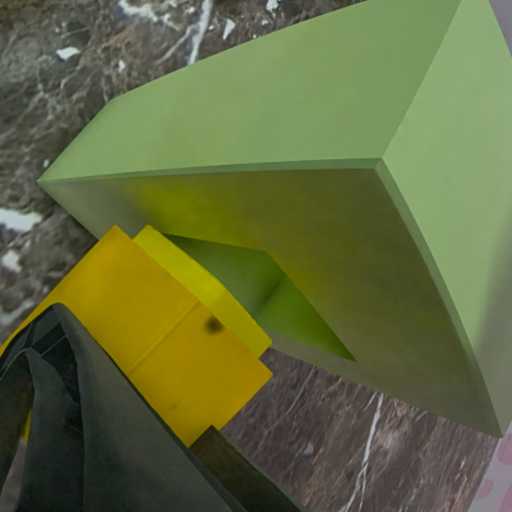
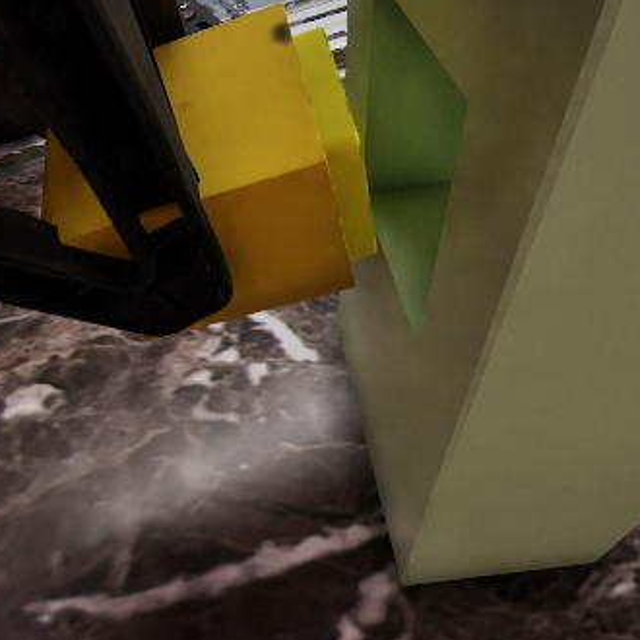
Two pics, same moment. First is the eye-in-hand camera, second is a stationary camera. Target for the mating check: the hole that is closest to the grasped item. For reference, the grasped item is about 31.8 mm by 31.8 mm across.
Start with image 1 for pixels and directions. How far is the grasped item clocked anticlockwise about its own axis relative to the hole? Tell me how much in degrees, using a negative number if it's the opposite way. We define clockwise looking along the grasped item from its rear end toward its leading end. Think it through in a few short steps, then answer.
Across its leading end, its midline runs from (177, 255) to (251, 316)
Matched to the hole, that would run from (185, 263) to (242, 307)
So it's rolled about 14° clockwise
=> -14

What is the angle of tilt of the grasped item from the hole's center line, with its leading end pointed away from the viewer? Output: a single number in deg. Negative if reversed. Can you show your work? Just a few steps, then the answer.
If it were straight, the grasped item would be seen about 77° from end-on
It's seen about 86° from end-on
Its rear end leans 86 - 77 = 9° away from the viewer, so its leading end points toward the viewer
=> -9

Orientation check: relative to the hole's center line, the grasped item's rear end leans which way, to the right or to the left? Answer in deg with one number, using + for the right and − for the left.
-8

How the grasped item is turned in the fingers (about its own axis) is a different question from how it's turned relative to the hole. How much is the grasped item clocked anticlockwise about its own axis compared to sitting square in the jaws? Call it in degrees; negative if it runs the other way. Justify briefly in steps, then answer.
Across its leading end, its midline runs from (177, 255) to (251, 316)
Square in the fingers, that would run from (184, 263) to (243, 308)
So it's rolled about 13° clockwise
=> -13

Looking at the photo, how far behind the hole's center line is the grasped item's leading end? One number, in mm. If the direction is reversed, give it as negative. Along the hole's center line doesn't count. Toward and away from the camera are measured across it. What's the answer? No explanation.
-3.7
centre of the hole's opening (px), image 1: (256, 296)
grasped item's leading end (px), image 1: (210, 283)
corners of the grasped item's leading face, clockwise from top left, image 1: (143, 219), (217, 278), (277, 346), (205, 285)
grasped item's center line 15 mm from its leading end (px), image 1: (159, 337)
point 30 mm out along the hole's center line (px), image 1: (171, 414)
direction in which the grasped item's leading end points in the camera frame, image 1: [0.69, -0.72, 0.04]
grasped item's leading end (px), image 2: (351, 145)
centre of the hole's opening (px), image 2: (397, 162)
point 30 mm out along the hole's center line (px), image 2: (184, 191)
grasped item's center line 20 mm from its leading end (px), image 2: (229, 182)
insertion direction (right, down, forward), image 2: [0.99, -0.13, -0.02]
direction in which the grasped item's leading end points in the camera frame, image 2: [0.95, -0.25, -0.18]
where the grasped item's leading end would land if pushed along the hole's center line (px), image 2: (379, 141)
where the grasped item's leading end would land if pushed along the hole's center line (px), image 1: (222, 266)

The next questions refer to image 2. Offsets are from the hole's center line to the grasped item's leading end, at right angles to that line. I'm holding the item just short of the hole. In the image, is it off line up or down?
up

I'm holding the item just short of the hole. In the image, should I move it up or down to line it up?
down
